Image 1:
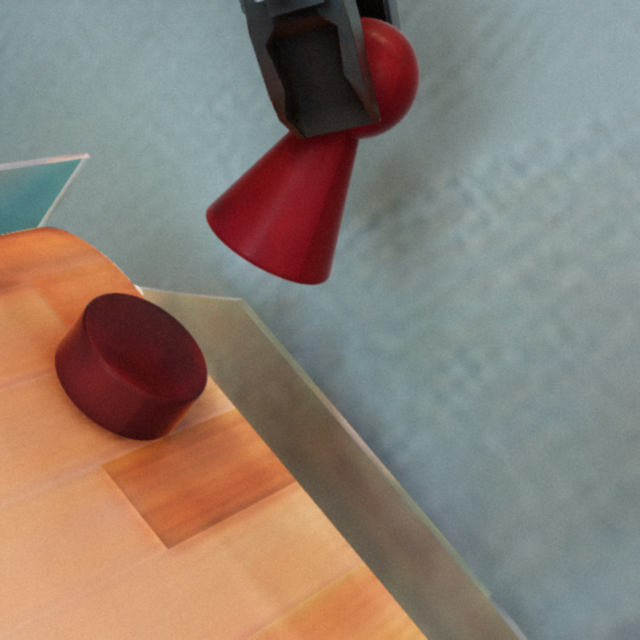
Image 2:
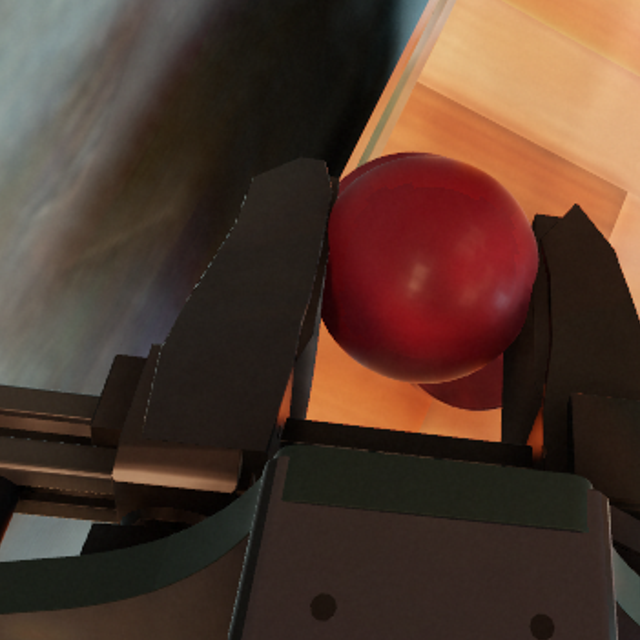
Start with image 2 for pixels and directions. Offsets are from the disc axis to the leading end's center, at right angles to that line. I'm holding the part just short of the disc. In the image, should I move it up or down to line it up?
down

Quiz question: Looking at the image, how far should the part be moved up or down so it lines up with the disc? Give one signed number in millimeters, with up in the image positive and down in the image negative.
-10 mm

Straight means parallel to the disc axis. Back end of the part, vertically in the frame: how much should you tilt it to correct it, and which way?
9°, up

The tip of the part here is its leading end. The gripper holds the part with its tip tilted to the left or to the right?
The tip is tilted to the right.

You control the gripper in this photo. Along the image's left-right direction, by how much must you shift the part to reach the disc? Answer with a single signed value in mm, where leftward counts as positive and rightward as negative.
-24 mm

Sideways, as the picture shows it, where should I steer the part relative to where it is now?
Further right
